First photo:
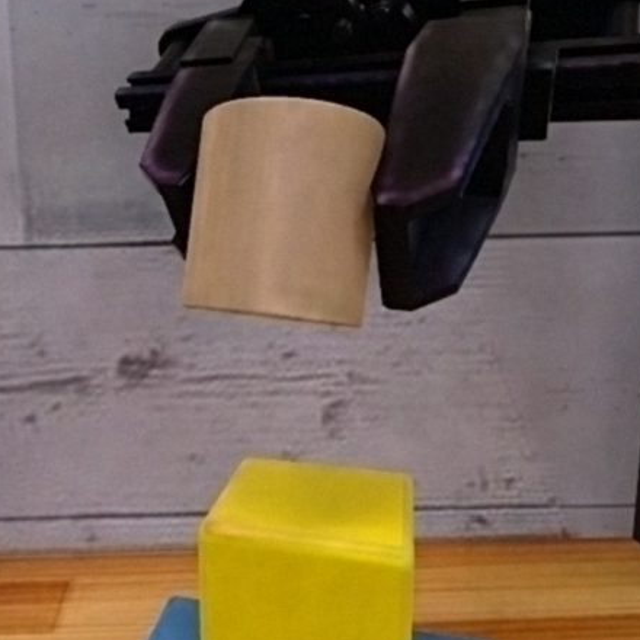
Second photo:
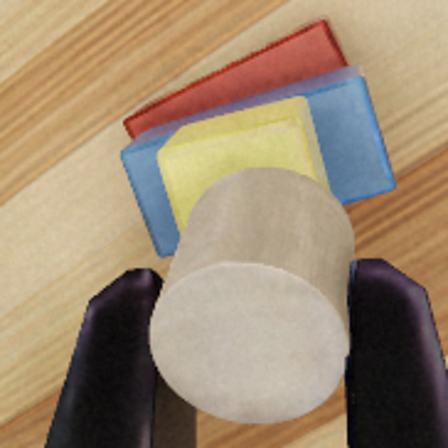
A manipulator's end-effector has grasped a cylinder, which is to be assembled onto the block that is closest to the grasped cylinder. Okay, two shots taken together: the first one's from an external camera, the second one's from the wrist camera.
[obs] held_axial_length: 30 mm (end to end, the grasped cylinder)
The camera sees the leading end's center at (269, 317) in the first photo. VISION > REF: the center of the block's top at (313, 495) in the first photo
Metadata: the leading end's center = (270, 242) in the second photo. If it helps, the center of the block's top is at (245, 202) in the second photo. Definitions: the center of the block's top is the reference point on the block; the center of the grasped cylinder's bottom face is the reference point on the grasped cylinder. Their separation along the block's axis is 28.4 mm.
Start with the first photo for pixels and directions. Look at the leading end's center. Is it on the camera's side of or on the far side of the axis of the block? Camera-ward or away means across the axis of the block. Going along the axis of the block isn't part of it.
Far side
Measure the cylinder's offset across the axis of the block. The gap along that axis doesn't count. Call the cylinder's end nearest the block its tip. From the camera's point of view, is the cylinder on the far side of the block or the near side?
The far side
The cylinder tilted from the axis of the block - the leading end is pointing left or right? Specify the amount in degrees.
Left, 7 degrees
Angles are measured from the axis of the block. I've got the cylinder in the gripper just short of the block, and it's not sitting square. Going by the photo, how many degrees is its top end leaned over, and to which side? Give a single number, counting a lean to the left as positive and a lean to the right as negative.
-7°
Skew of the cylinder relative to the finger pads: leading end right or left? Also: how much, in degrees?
0 degrees
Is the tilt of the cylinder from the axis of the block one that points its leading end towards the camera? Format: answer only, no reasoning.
Yes
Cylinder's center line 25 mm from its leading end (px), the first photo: (288, 159)
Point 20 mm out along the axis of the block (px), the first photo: (314, 373)
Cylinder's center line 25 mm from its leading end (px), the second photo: (252, 329)
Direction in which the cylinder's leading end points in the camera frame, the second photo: [0.10, -0.55, 0.83]
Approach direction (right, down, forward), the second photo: [0.07, -0.36, 0.93]
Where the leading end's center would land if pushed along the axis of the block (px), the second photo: (280, 198)
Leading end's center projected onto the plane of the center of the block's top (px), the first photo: (270, 488)
